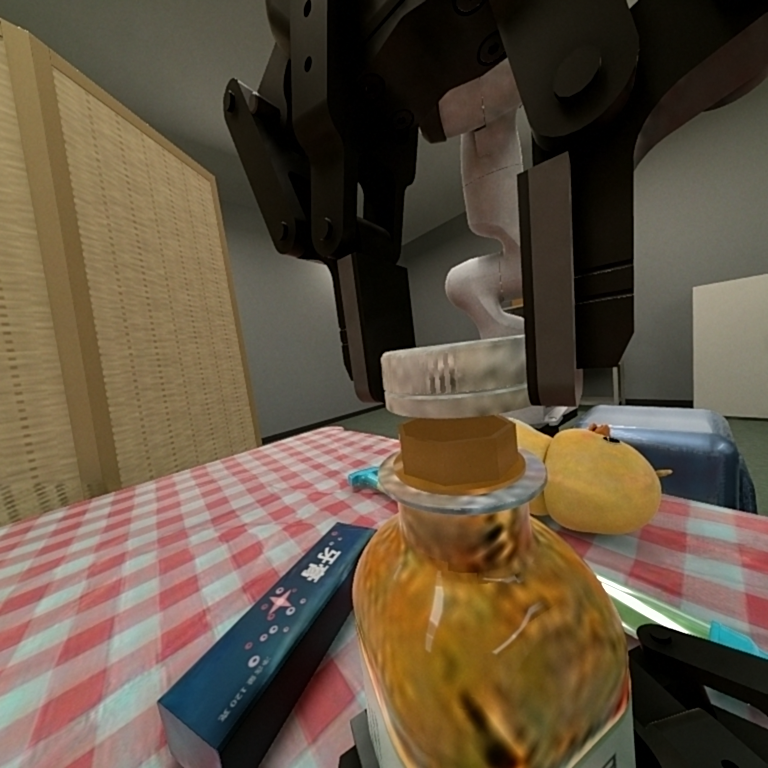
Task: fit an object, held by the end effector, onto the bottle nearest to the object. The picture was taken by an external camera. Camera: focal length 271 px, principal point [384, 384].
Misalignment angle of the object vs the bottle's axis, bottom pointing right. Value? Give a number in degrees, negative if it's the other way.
0
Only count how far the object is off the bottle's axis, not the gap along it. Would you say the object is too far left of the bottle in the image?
No
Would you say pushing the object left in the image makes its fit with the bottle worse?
No
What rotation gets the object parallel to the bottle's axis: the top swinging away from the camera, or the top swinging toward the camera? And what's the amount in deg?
0°
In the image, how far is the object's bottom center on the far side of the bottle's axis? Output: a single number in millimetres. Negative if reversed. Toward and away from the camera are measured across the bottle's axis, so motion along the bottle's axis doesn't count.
-4.5
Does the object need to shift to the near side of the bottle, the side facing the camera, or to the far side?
far
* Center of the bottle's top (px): [451, 423]
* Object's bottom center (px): [459, 399]
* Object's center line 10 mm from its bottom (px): [455, 358]
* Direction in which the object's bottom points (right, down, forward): [0.12, 0.99, 0.11]
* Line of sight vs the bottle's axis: 74°
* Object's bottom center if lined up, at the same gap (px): [448, 396]
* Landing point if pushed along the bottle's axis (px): [462, 428]
